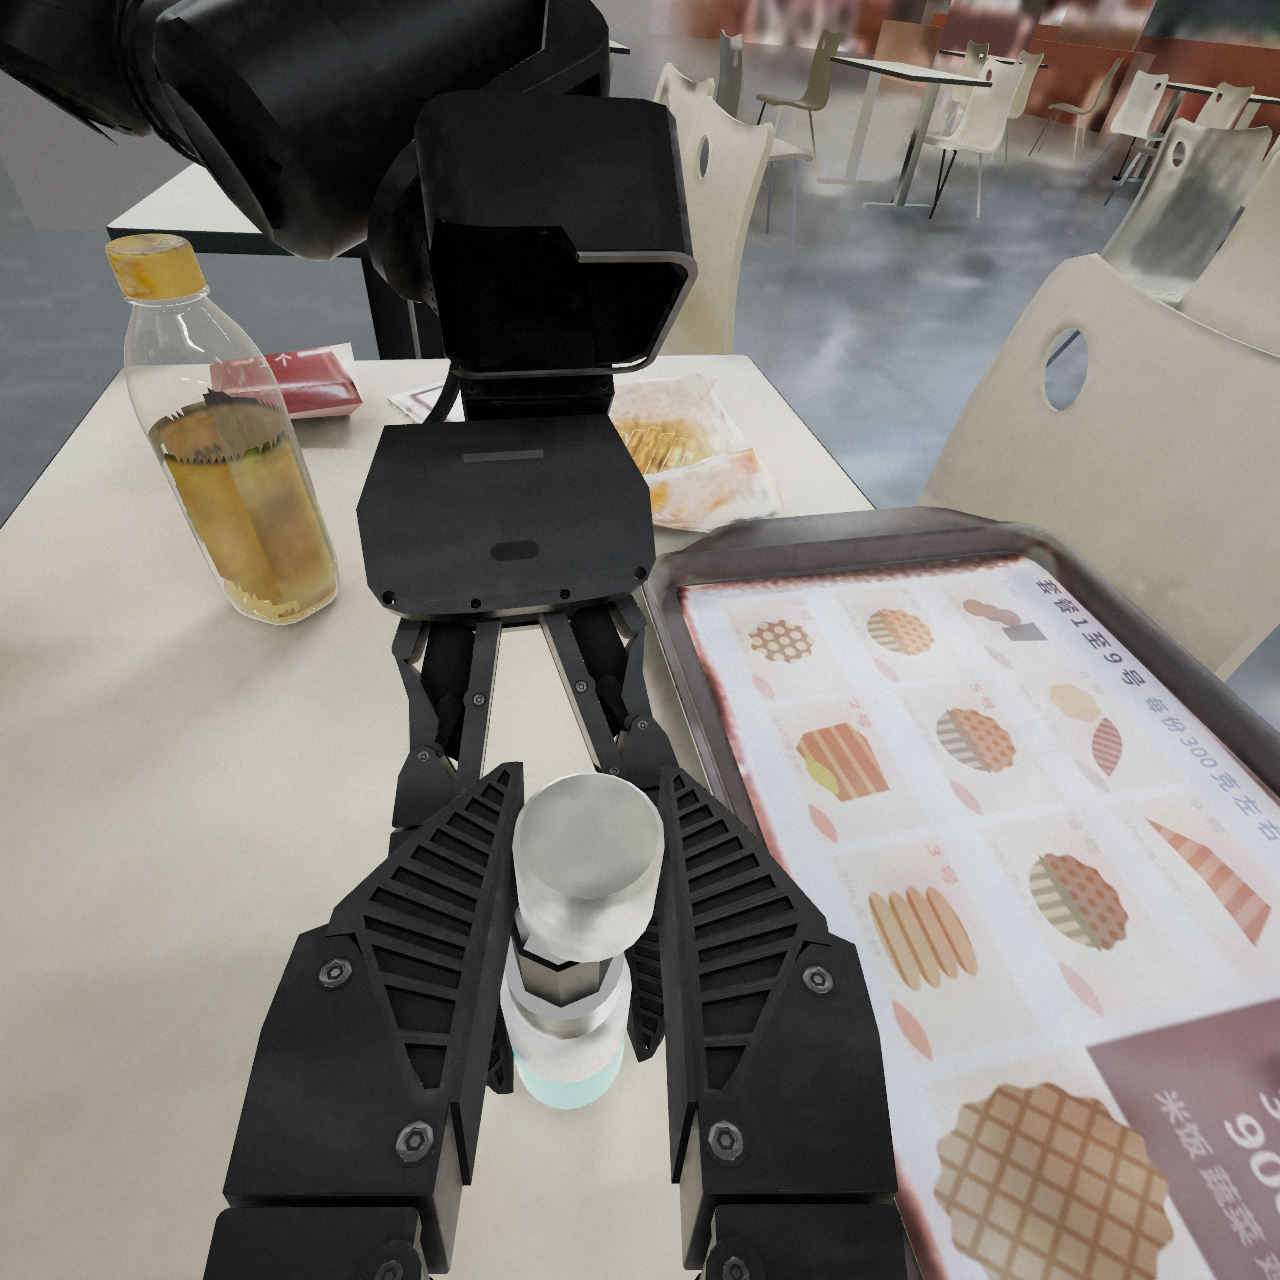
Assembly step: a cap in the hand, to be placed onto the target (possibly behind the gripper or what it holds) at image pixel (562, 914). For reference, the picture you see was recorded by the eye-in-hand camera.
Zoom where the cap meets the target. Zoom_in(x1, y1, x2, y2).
zoom_in(430, 750, 710, 1030)
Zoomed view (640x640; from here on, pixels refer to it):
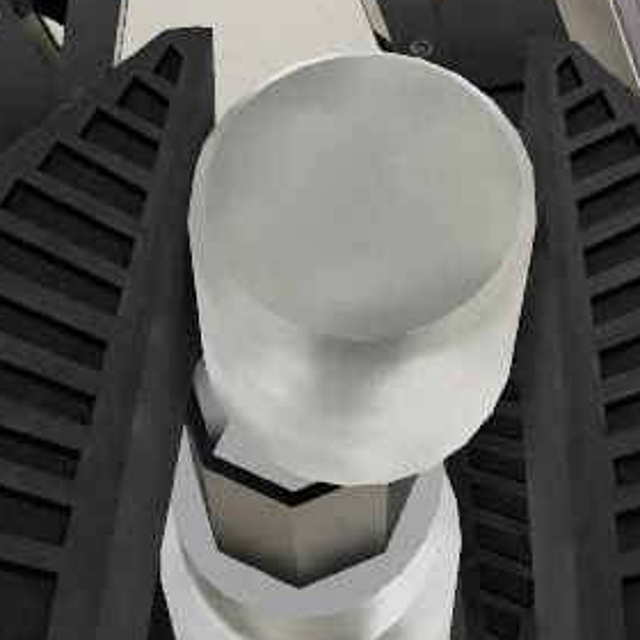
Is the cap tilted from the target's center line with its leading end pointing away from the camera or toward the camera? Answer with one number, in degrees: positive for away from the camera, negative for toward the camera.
-1
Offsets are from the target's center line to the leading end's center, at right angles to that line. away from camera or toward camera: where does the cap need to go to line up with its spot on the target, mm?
toward camera, 1 mm
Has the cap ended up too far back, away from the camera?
Yes
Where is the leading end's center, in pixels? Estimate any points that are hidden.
(360, 325)
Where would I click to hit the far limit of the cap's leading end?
(354, 187)
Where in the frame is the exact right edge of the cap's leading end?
(514, 316)
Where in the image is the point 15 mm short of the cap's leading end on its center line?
(362, 248)
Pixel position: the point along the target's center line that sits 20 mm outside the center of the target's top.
(296, 282)
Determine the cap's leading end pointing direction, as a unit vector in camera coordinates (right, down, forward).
[-0.07, 0.73, 0.68]
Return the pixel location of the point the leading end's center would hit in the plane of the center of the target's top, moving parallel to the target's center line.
(360, 360)
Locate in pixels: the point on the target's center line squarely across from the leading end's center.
(300, 341)
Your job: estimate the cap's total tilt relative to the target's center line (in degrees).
1
